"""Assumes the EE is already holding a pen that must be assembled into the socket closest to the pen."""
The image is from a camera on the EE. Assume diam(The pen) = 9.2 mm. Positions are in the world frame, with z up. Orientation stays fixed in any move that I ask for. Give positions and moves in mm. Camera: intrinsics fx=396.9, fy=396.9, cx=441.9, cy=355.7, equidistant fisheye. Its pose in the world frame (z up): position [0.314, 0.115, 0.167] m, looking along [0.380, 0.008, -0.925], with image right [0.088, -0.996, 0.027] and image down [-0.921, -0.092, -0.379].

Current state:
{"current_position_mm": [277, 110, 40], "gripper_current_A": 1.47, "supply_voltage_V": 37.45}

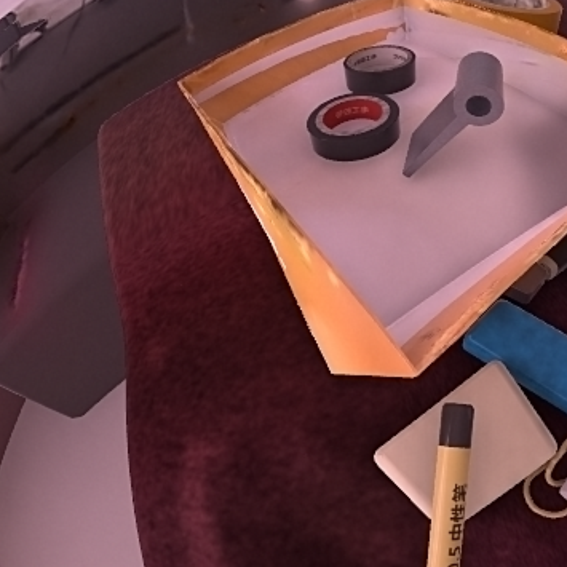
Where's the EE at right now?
[277, 110, 40]
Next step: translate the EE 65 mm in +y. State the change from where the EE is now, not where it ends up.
[0, 65, 0]
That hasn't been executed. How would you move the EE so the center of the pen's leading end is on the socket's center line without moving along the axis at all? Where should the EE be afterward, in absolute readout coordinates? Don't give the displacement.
[277, 110, 40]
